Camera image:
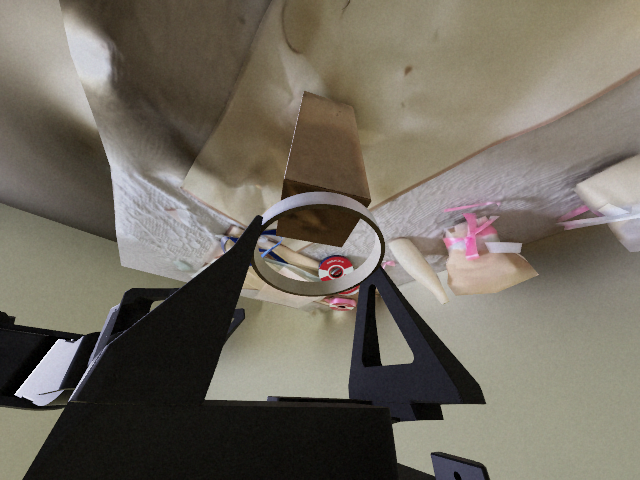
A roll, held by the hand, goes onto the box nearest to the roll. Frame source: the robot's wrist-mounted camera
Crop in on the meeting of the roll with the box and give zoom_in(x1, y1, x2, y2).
zoom_in(180, 120, 390, 330)
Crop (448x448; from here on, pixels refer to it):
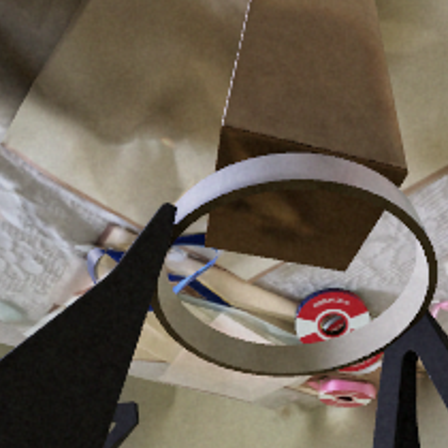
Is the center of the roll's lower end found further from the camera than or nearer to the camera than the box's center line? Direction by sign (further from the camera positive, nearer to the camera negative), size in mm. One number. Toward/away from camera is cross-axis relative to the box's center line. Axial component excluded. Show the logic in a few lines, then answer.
Leading end at (293, 272), box at (295, 214)
Gap along the axis ≈ 34.1 mm
Pushed straight on, it lands at (296, 192)
Its miss has a component of 21.9 px nearer to the camera
Scale that way ≈ 1.91 px/mm
Offset = 21.9 / 1.91 = 11.5 mm
Final answer: -11.5
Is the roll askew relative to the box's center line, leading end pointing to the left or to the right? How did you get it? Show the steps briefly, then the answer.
Leading end at (293, 272)
10 mm back along its center line: (294, 296)
If it were straight, that would be at (291, 300)
The difference has a component of 2.8 px to the right
At about 3.47 px/mm, that's 2.8 / 3.47 = 0.8 mm
Its back end leans asin(0.8 / 10) = 5° that way, so its leading end points to the left
Final answer: left
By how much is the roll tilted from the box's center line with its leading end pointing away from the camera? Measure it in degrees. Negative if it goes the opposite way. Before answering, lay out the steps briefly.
Leading end at (293, 272)
10 mm back along its center line: (294, 296)
If it were straight, that would be at (291, 300)
The difference has a component of 3.3 px nearer to the camera
At about 1.78 px/mm, that's 3.3 / 1.78 = 1.9 mm
Its back end leans asin(1.9 / 10) = 11° that way, so its leading end points further from the camera
Final answer: 11
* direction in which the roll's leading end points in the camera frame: [-0.06, -0.68, 0.73]
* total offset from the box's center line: 11.5 mm
